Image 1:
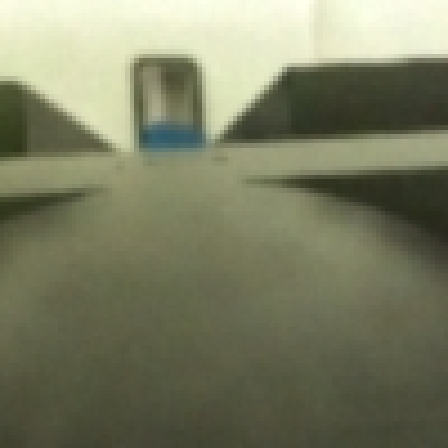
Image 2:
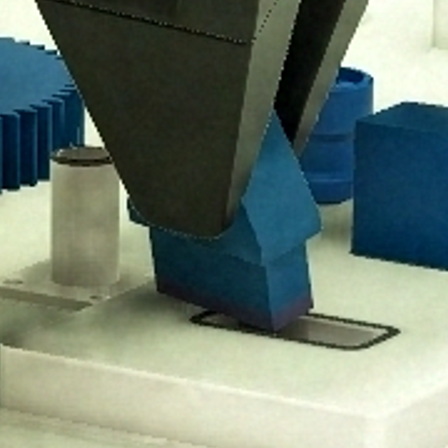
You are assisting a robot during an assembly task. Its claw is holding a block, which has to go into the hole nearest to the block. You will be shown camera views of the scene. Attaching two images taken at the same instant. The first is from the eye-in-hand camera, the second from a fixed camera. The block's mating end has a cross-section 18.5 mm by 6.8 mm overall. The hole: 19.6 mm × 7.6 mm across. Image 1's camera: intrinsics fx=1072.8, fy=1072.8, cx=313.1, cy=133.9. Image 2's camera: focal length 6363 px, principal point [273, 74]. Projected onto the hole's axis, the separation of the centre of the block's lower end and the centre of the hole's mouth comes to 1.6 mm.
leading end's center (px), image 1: [167, 175]
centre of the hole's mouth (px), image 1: [169, 125]
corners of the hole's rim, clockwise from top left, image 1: [143, 68], [188, 68], [194, 181], [151, 180]
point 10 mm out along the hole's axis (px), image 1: [153, 142]
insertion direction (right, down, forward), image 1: [0.11, -0.28, 0.95]
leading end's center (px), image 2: [235, 300]
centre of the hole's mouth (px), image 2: [294, 325]
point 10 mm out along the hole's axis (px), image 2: [295, 239]
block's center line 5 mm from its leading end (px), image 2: [230, 261]
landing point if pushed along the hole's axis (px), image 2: [235, 313]
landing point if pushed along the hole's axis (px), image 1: [169, 172]
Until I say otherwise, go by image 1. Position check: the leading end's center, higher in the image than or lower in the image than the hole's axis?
lower
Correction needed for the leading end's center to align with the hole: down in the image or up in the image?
up
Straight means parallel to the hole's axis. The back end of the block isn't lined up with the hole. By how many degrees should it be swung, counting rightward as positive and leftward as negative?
-14°
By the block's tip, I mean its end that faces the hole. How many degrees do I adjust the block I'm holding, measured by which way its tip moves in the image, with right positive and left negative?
14°
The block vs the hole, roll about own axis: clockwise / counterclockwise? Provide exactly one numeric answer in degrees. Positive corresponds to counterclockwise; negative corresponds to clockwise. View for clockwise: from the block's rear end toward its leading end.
-12
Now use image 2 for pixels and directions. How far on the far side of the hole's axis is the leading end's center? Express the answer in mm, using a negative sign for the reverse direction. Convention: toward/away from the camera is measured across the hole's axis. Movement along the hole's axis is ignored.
4.7
